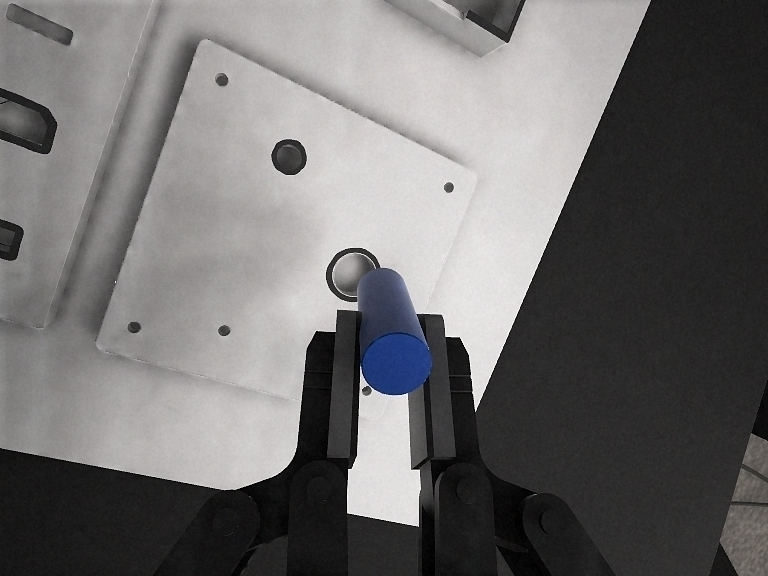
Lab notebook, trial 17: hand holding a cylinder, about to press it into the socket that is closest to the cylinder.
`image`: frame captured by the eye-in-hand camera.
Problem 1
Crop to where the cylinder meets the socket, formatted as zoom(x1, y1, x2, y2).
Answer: zoom(300, 200, 530, 430)
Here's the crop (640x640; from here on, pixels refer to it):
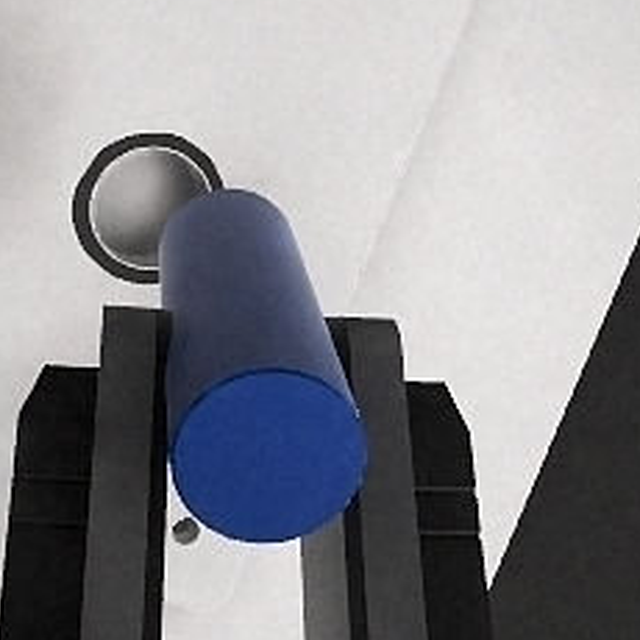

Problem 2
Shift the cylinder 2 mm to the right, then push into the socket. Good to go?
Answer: Not yet. That move goes the wrong way. Swing the cylinder's rear end 11.3 deg to the right and 8.2 deg toward the top of the picture, pivoting on its leading end. Move the cylinder 2 mm to the left. Then slide it straight in.
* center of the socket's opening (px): (152, 208)
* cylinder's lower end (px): (227, 253)
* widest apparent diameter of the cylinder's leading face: 138 px
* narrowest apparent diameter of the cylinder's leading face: 129 px
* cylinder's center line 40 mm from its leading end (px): (259, 409)
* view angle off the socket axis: 15.5 deg
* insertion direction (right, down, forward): [-0.27, -0.19, 0.94]
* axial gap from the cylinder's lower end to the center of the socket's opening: 33 mm
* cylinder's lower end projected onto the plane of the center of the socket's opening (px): (165, 207)
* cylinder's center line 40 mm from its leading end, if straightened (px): (349, 343)
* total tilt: 14.0 deg
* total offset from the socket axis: 2 mm
